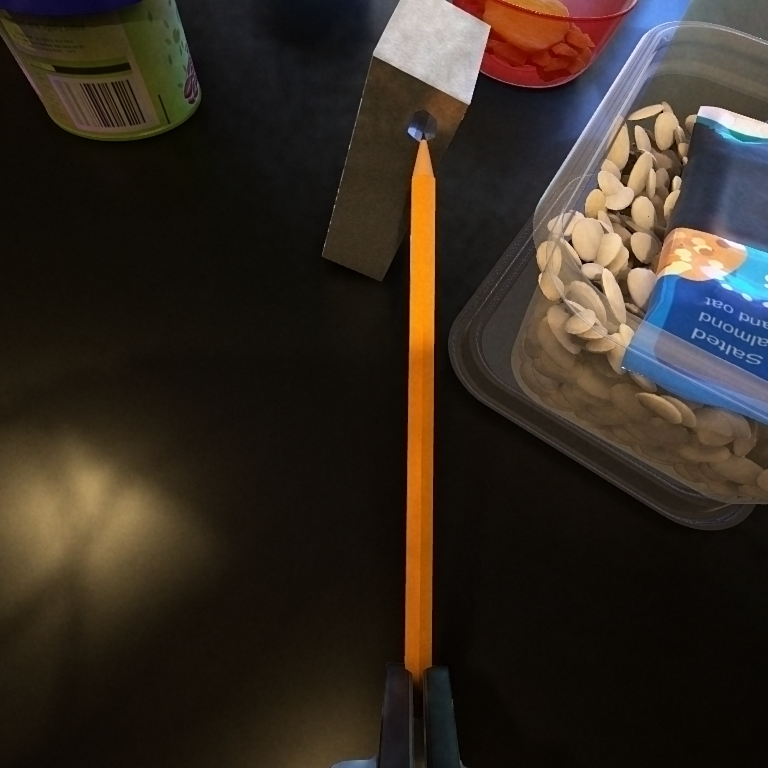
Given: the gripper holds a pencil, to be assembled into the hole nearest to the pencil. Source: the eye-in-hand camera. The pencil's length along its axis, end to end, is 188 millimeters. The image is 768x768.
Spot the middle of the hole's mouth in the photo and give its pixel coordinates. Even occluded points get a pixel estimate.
(422, 126)
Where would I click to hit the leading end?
(423, 132)
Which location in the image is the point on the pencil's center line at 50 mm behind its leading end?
(421, 291)
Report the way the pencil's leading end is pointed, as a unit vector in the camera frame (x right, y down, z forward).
[0.02, -0.99, 0.10]
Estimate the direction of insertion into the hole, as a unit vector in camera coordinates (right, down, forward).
[0.24, -0.86, 0.45]
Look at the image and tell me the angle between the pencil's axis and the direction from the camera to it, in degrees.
52 degrees
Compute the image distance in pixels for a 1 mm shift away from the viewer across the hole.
3.3
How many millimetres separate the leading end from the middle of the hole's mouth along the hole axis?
2.8 mm
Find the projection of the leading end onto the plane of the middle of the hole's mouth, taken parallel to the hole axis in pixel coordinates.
(425, 127)
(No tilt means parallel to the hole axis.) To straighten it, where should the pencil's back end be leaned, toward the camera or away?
It should be leaned toward the camera.
